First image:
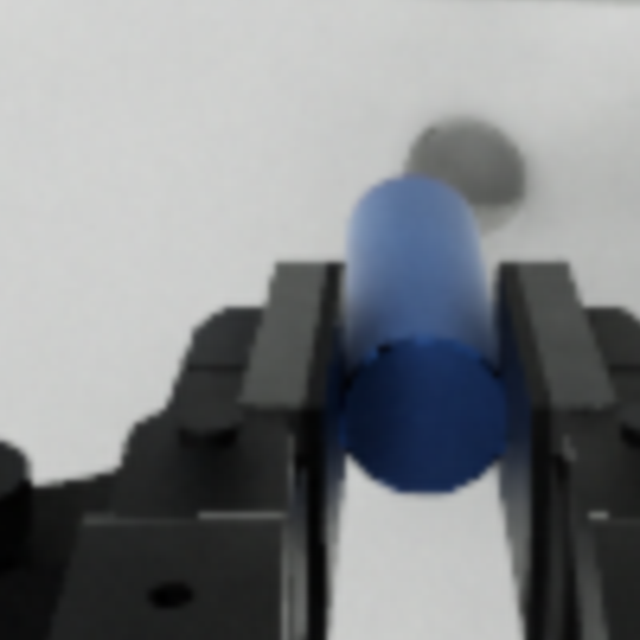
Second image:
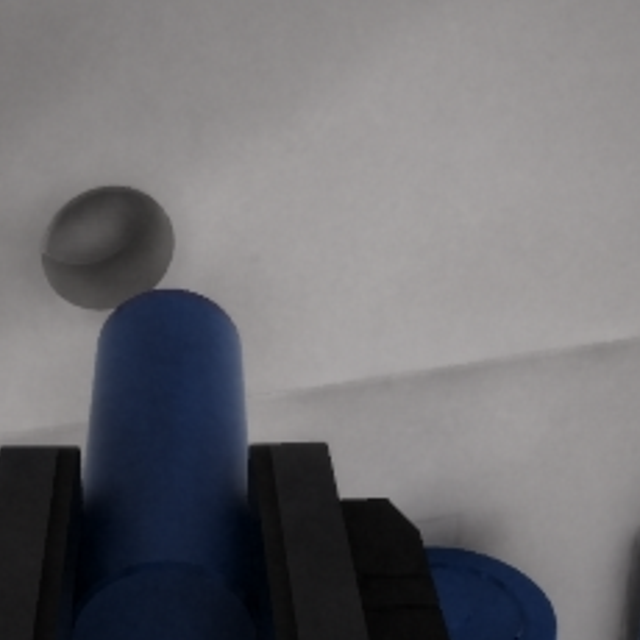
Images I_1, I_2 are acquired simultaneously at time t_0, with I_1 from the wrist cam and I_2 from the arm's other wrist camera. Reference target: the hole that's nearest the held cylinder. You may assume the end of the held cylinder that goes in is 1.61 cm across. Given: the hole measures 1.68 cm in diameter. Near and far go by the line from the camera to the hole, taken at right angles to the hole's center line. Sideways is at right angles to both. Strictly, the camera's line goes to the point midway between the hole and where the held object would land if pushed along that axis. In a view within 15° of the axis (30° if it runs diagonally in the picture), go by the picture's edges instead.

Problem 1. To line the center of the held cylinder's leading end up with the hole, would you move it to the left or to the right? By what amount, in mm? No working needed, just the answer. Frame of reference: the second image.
0 mm

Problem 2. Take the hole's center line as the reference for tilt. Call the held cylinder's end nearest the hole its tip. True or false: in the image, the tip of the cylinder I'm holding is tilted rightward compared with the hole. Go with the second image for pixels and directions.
True

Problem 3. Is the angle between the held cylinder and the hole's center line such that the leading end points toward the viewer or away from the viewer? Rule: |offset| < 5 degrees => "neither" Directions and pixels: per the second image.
away

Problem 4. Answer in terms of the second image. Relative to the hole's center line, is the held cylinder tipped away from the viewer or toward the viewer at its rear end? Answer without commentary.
toward
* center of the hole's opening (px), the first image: (464,177)
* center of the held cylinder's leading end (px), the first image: (412,236)
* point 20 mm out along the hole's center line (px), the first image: (428,221)
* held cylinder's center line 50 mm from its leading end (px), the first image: (418,418)
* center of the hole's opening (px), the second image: (108,249)
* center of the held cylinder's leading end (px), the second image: (169,351)
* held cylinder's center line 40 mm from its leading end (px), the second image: (171,566)
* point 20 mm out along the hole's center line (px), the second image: (150,322)
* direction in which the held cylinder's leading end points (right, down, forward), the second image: [-0.06, -0.47, 0.88]
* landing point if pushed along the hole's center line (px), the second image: (112,251)
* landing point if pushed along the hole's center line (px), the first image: (461,176)
